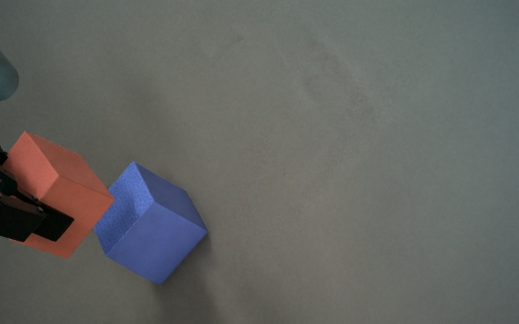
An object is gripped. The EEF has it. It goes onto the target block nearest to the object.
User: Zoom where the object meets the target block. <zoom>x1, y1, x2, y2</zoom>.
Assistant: <zoom>0, 74, 250, 324</zoom>
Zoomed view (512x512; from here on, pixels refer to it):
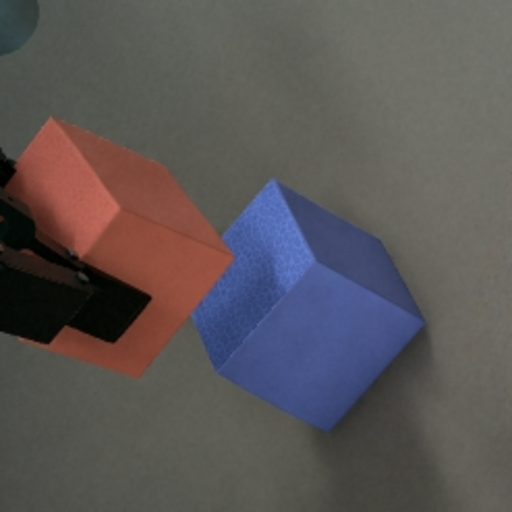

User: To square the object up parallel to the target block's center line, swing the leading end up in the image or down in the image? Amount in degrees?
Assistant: 5° down

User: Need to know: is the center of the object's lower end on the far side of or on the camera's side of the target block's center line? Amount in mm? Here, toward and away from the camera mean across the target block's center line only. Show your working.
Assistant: Leading end at (152, 273), target block at (243, 273)
Gap along the axis ≈ 43.7 mm
Pushed straight on, it lands at (239, 319)
Its miss has a component of 19.0 px towards the camera
Scale that way ≈ 1.39 px/mm
Offset = 19.0 / 1.39 = 13.7 mm
Answer: 13.7 mm to the camera's side

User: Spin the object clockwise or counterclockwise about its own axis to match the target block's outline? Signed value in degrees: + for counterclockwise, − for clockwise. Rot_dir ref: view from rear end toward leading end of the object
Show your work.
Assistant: Across its leading end, its midline runs from (104, 334) to (200, 210)
Matched to the target block, that would run from (102, 331) to (203, 213)
So it's rolled about 4° counterclockwise
Answer: -4

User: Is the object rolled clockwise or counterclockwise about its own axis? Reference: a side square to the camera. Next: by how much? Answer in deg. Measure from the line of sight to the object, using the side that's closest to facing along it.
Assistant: 22° clockwise

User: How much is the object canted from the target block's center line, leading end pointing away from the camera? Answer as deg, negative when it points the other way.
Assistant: 11

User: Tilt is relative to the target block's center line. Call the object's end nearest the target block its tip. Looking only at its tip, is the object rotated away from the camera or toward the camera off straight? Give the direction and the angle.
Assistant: Away from the camera, 11°

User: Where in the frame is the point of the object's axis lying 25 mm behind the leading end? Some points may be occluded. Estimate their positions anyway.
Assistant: (104, 253)

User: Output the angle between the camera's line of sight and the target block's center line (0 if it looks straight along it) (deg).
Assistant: 58

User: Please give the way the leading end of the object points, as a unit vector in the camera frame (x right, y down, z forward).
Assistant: [0.60, 0.31, 0.74]

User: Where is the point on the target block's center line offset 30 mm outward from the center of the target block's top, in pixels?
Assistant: (185, 240)

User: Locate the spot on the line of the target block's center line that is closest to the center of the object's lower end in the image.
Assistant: (158, 225)

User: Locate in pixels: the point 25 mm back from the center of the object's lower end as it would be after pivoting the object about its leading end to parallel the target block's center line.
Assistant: (100, 245)
